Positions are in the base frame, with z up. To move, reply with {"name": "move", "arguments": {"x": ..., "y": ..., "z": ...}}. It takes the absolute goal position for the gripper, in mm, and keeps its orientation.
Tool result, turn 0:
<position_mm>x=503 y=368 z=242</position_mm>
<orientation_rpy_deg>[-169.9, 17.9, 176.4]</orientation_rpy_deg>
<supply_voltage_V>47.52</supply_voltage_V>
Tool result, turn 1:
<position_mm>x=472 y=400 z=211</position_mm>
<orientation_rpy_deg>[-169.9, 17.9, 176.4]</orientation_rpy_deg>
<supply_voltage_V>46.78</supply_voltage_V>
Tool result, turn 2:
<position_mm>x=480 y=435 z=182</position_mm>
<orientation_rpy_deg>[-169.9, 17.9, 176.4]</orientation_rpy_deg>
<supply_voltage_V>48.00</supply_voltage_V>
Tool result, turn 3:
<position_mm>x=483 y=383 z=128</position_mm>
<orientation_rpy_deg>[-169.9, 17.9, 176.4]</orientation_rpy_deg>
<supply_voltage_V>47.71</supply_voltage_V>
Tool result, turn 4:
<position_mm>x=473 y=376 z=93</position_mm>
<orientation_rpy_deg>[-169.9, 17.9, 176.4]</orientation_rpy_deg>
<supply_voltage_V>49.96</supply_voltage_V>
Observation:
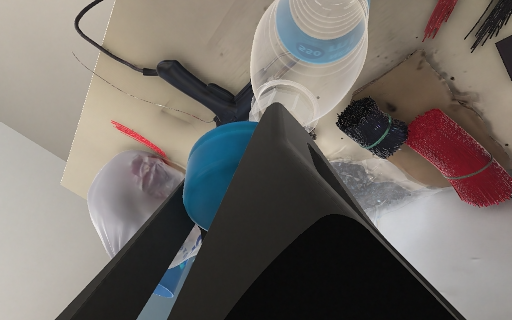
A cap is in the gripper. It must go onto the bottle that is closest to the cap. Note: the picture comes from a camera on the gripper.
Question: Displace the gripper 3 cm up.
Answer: {"name": "move", "arguments": {"x": 473, "y": 376, "z": 123}}
